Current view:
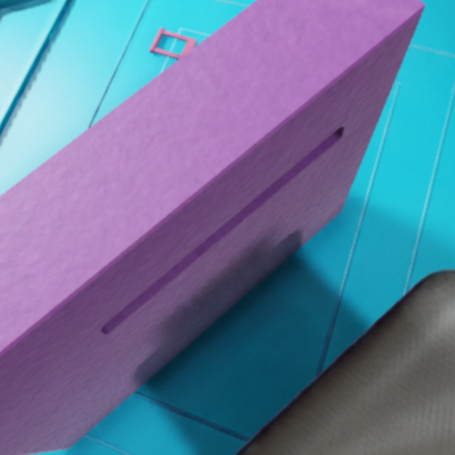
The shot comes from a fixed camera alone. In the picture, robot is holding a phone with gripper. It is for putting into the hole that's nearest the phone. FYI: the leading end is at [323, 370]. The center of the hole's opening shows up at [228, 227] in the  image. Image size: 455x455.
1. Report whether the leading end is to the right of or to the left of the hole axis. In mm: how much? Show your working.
Leading end at [323, 370], hole at [228, 227]
Gap along the axis ≈ 37.6 mm
Pushed straight in, it lands at [206, 237]
Its miss has a component of 23.1 px to the left
Scale that way ≈ 4.27 px/mm
Offset = 23.1 / 4.27 = 5.4 mm
Answer: Left, 5.4 mm
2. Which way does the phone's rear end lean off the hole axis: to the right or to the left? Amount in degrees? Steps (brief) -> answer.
Leading end at [323, 370]
10 mm back along its center line: [359, 410]
If it were straight, that would be at [359, 410]
The difference has a component of 0.3 px to the right
At about 4.98 px/mm, that's 0.3 / 4.98 = 0.1 mm
Its rear end leans asin(0.1 / 10) = 1° that way, so its leading end points to the left
Answer: Right, 1°
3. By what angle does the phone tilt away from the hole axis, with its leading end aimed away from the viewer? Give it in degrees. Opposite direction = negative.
0
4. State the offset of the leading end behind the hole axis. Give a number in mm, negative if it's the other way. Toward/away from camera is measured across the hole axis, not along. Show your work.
Leading end at [323, 370], hole at [228, 227]
Gap along the axis ≈ 37.6 mm
Pushed straight in, it lands at [206, 237]
Its miss has a component of 6.4 px toward the viewer
Scale that way ≈ 1.08 px/mm
Offset = 6.4 / 1.08 = 5.9 mm
Answer: -5.9
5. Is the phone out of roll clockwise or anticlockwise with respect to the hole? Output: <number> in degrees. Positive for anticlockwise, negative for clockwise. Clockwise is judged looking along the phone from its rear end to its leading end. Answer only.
+1
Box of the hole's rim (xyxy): [97, 122, 345, 335]
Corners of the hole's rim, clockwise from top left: [97, 330], [345, 122], [341, 138], [106, 335]
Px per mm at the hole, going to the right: 4.2
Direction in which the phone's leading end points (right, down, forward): [-0.63, -0.68, 0.37]
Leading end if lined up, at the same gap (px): [342, 352]
